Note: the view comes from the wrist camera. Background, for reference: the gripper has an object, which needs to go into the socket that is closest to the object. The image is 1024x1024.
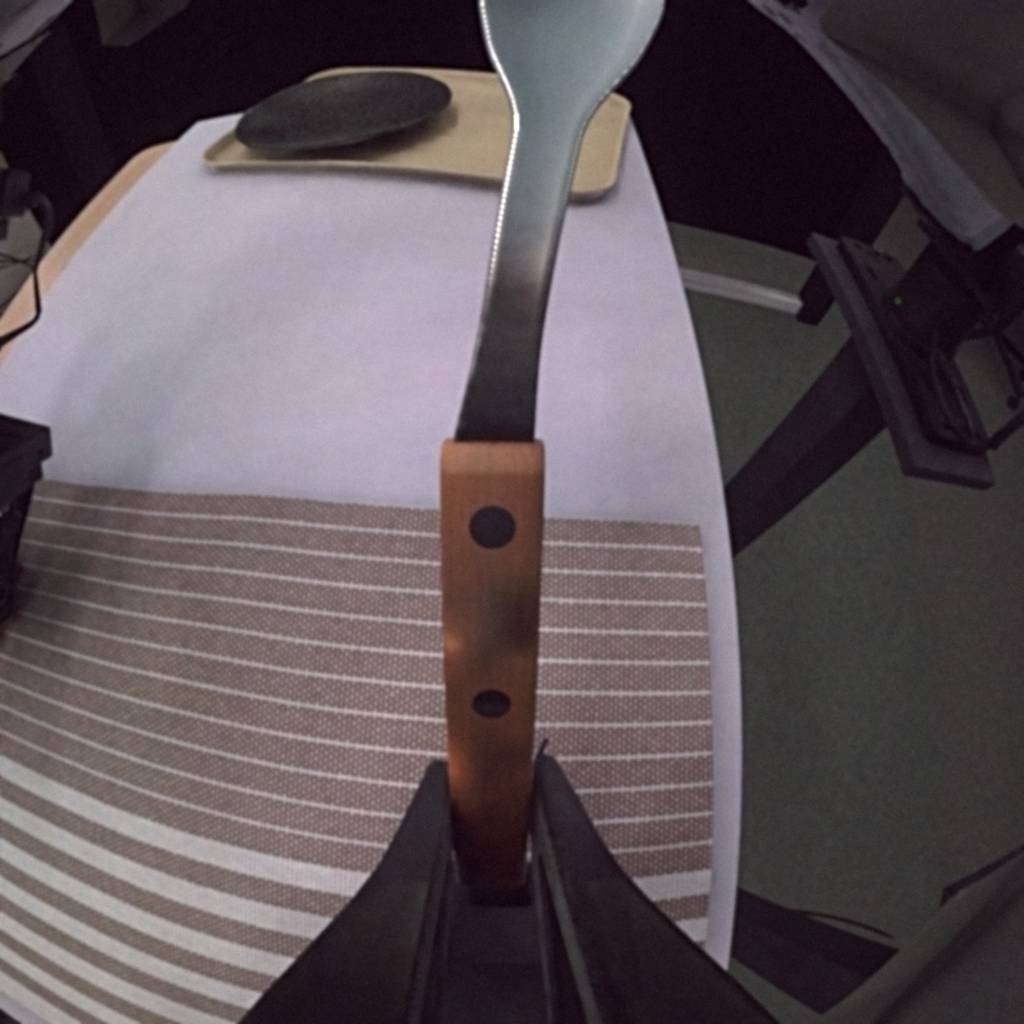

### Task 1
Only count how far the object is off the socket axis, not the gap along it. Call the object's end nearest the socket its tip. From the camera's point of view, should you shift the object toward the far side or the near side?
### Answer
The far side
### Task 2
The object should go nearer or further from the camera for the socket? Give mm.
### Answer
Further, 7.2 mm.
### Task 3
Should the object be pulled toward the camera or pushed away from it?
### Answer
pushed
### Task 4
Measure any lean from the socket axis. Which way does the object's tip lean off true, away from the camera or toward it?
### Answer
Away
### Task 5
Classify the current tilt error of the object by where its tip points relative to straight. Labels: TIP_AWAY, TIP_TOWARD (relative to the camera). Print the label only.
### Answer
TIP_AWAY
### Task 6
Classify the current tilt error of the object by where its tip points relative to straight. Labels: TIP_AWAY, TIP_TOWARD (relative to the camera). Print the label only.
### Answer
TIP_AWAY
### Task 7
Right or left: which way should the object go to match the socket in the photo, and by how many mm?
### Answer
Right, 2.2 mm
